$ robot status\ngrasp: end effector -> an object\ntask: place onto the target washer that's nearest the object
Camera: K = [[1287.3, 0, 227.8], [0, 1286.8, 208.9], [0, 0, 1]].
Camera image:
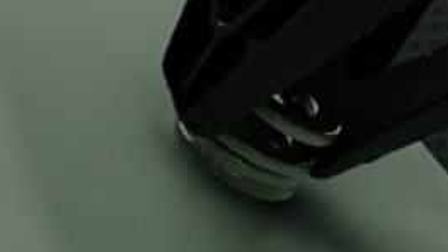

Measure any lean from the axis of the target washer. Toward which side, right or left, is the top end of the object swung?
right

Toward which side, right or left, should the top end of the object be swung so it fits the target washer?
left

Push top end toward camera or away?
away
